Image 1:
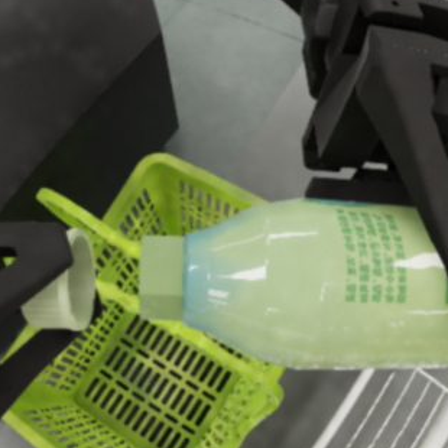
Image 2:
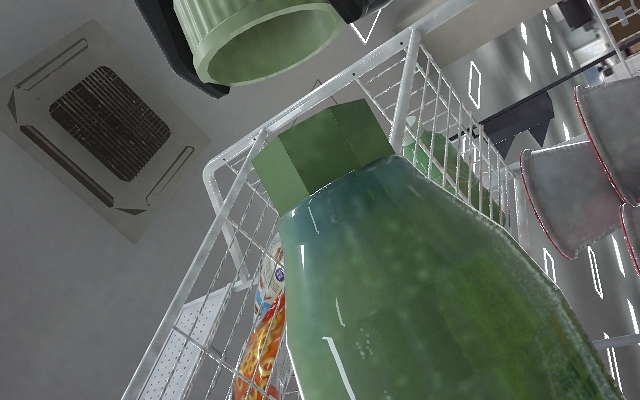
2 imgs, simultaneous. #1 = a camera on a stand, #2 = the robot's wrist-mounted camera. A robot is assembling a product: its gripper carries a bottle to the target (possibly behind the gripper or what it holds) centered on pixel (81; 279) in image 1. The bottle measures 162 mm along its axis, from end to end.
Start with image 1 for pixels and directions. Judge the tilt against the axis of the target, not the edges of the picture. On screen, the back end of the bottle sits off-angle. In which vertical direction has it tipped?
Down
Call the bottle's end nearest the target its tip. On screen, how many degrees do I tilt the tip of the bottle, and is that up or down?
3.0°, down
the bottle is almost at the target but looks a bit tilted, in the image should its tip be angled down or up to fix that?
its tip should be angled down.
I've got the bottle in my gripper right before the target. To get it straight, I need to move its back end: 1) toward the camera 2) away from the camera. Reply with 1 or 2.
1
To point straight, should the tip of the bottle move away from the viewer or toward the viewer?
away
